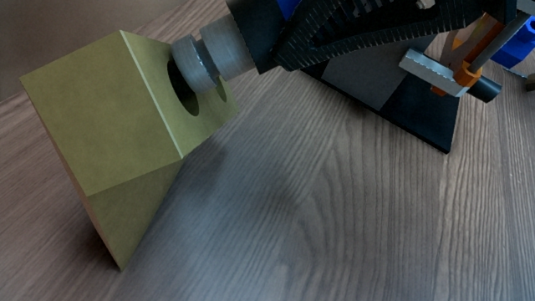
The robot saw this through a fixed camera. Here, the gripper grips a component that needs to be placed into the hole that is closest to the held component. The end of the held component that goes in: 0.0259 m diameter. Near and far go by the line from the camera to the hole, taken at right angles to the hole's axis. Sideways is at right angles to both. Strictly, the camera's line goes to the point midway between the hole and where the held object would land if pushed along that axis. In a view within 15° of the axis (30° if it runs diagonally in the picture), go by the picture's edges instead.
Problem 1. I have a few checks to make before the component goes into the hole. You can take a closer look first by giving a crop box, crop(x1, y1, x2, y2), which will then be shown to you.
crop(80, 0, 290, 210)
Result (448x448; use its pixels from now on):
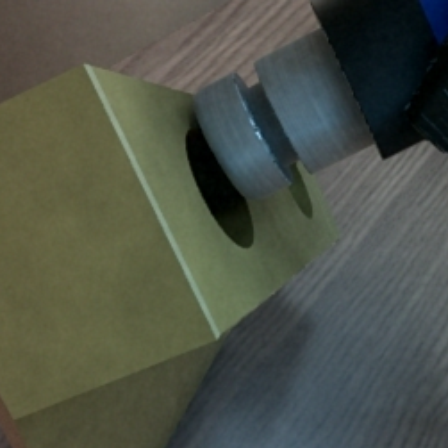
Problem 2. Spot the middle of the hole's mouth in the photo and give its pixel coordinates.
(222, 189)
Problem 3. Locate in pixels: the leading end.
(224, 150)
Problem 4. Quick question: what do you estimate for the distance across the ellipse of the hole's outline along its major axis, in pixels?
133 px
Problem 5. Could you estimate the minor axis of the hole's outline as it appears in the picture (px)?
39 px
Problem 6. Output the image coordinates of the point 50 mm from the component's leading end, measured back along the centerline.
(430, 46)
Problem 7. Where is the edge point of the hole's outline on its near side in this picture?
(203, 199)
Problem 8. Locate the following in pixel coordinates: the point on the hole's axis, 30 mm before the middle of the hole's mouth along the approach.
(350, 134)
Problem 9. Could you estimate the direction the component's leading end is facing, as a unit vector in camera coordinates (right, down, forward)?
[-0.90, 0.43, 0.07]
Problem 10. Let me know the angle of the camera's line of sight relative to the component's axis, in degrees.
79 deg
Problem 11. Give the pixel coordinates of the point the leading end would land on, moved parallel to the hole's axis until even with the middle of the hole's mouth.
(214, 154)
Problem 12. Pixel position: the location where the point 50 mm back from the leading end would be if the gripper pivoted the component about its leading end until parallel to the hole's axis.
(437, 56)
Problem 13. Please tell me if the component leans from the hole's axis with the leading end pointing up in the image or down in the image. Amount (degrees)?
Down, 3 deg
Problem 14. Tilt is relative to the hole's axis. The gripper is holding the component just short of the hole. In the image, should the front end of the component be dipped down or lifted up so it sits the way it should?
up
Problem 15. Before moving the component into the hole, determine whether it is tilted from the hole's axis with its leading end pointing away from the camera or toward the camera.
Toward
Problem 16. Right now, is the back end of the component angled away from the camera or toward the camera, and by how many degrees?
Away from the camera, 5 degrees
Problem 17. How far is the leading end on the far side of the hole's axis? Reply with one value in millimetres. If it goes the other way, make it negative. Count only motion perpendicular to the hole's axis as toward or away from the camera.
+6.2
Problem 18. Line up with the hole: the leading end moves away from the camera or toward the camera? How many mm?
Toward, 6.2 mm
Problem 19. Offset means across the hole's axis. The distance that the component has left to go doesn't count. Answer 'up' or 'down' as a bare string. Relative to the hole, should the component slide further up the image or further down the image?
down
